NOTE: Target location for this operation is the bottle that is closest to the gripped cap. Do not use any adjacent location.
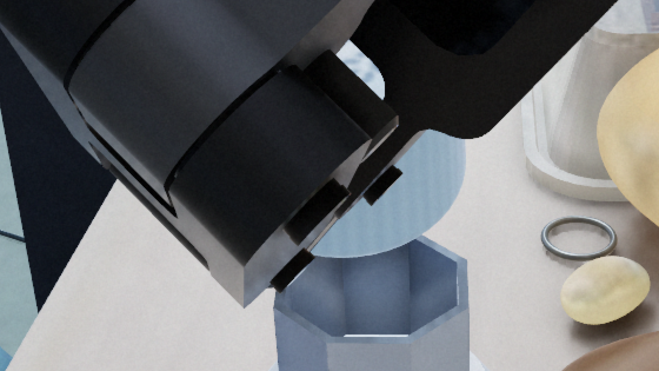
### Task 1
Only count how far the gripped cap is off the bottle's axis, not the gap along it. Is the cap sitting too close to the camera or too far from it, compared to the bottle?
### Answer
Too far

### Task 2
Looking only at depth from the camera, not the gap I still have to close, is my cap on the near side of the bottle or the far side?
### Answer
It's on the far side.

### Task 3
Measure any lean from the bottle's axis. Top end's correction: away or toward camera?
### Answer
away

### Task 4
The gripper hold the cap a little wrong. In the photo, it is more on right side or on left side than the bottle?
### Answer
Left side

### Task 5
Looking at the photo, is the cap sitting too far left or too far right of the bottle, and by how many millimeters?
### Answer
Too far left, 2.8 mm

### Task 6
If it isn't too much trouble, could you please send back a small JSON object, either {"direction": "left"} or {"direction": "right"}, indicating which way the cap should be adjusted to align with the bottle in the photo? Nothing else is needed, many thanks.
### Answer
{"direction": "right"}
